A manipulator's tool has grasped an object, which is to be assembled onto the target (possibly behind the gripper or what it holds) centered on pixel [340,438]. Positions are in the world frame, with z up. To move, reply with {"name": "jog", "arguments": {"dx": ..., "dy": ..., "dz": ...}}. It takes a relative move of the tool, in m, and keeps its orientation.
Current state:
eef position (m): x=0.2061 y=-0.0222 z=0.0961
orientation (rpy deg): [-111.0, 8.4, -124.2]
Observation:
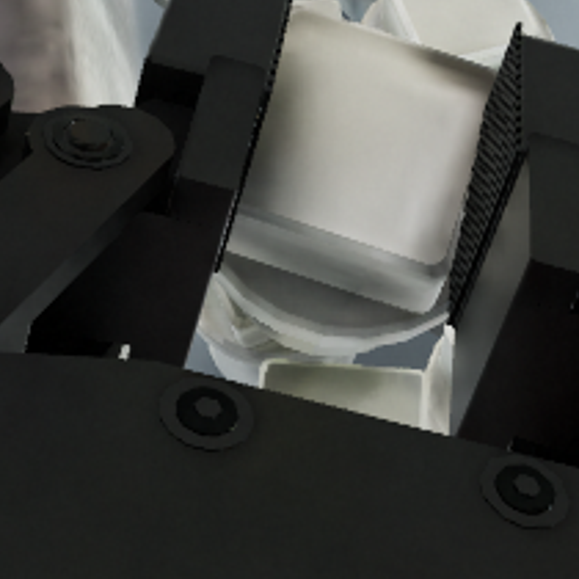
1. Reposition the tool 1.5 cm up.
{"name": "jog", "arguments": {"dx": 0.0000, "dy": 0.0000, "dz": 0.0150}}
